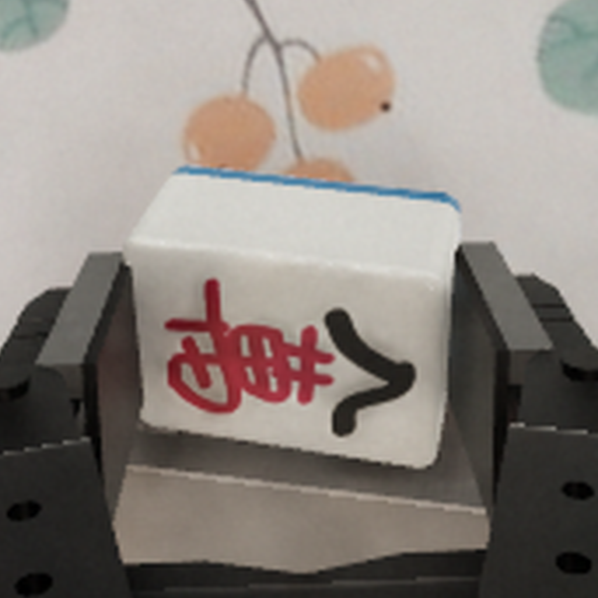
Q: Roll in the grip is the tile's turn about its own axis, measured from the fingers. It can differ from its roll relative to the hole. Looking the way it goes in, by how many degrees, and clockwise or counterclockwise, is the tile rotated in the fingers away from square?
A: It's rotated 15° clockwise away from square.

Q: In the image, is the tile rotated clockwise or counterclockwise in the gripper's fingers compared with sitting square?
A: clockwise

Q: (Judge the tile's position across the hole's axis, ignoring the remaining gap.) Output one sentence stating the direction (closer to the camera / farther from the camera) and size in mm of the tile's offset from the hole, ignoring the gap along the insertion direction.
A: The tile is 3 mm closer to the camera.

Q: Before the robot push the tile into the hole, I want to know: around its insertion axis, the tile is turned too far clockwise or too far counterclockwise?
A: Too far clockwise
